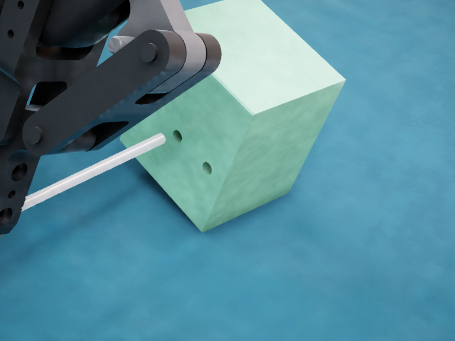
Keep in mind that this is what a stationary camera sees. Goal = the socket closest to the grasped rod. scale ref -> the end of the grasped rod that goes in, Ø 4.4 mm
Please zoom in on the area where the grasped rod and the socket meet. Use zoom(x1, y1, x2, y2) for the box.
zoom(80, 80, 200, 200)
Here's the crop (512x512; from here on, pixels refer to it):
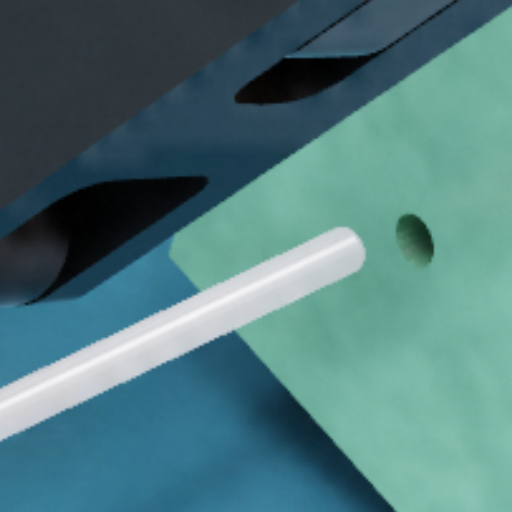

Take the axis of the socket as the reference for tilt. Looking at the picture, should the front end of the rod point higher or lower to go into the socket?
lower
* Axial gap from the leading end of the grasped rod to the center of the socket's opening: 6.8 mm
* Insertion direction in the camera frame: [0.72, -0.30, 0.62]

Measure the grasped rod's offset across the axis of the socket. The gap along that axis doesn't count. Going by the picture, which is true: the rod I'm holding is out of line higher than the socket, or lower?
higher

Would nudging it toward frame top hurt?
Yes

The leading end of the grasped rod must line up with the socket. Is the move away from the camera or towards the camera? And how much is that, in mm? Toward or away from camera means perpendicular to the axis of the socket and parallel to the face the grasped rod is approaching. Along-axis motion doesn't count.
0.4 mm towards
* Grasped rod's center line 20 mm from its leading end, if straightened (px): [180, 310]
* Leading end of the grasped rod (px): [351, 247]

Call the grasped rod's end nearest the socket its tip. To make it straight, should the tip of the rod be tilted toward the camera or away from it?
The tip should be tilted 5° toward the camera.
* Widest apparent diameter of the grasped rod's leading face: 47 px
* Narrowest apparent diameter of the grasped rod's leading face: 31 px
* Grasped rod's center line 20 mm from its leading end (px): [197, 320]
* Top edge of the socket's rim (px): [404, 213]
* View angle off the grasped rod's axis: 49°
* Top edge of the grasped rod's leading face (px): [341, 225]
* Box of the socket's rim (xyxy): [396, 213, 433, 267]
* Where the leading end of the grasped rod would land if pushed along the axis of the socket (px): [406, 226]
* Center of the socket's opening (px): [414, 240]
